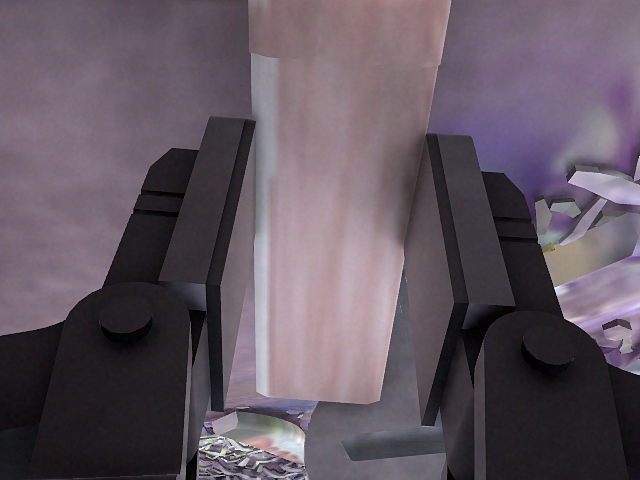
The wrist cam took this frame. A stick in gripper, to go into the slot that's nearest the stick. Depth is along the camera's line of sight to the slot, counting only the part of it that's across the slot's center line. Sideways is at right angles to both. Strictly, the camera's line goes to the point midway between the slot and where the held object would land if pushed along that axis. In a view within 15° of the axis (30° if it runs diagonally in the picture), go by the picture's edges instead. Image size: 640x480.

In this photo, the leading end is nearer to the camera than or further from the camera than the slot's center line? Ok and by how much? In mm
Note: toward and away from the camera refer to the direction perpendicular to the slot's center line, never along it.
further, 10.2 mm

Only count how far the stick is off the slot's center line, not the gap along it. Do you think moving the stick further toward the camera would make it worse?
No

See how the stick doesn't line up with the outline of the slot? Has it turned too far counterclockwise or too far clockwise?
clockwise

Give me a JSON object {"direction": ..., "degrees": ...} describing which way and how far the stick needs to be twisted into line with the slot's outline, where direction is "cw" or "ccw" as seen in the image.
{"direction": "ccw", "degrees": 3.3}

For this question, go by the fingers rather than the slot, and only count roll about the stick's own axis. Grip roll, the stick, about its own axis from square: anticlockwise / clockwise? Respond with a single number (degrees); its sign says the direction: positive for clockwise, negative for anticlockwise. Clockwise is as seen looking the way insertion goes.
0.8

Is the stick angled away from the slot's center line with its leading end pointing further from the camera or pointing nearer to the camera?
nearer

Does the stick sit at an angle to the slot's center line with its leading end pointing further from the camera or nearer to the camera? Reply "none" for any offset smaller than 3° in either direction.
nearer

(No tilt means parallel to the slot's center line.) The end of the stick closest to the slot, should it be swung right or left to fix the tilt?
It should be swung right.

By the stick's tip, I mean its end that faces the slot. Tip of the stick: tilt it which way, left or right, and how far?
17.8° to the right
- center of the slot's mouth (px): (400, 443)
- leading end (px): (318, 390)
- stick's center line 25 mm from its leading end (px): (325, 307)
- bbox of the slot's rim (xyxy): [341, 425, 462, 460]
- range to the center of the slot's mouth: 16.2 cm
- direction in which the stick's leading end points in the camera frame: [-0.05, 0.74, 0.67]
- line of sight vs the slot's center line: 21.3°
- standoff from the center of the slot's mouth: 17.4 mm
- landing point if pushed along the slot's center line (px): (334, 423)
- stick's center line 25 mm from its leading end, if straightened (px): (288, 331)
